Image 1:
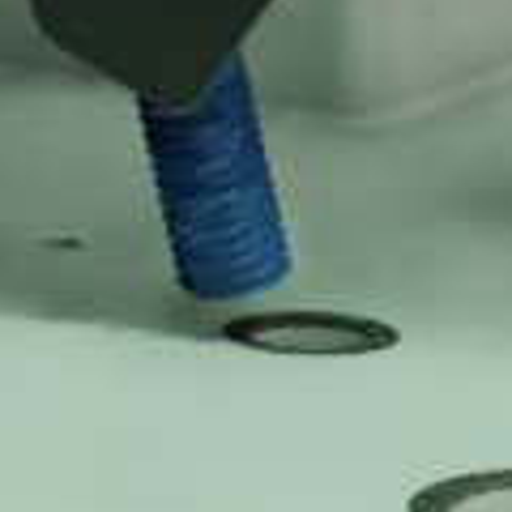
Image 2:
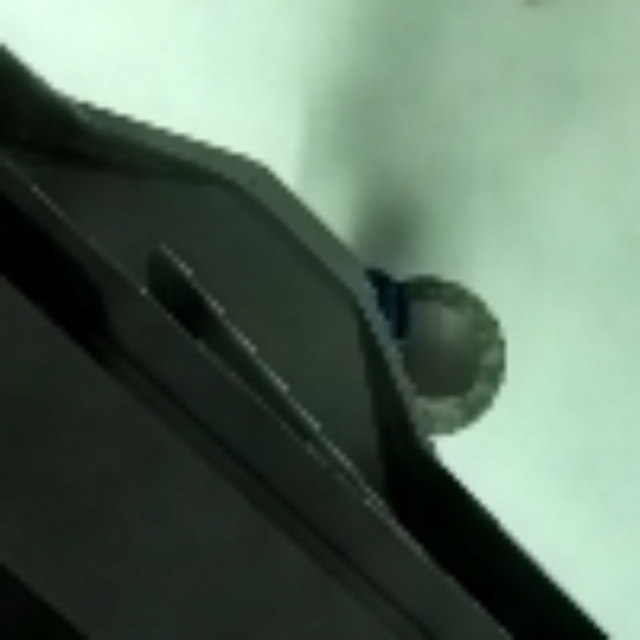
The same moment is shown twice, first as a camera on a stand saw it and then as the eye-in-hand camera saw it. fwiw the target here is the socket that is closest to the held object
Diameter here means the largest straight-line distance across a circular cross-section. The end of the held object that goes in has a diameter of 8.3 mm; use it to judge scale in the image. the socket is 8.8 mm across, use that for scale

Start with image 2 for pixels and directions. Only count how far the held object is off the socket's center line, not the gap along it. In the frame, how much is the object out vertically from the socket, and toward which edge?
3.4 mm, toward the top edge
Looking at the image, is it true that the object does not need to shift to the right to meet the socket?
No
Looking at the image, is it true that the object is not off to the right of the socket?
Yes
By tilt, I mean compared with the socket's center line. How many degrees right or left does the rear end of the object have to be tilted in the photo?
19° right.
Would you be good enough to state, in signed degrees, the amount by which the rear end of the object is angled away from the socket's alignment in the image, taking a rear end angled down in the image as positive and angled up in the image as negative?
-3°
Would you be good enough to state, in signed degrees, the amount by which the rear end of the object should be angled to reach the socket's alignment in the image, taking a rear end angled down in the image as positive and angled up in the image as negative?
+3°
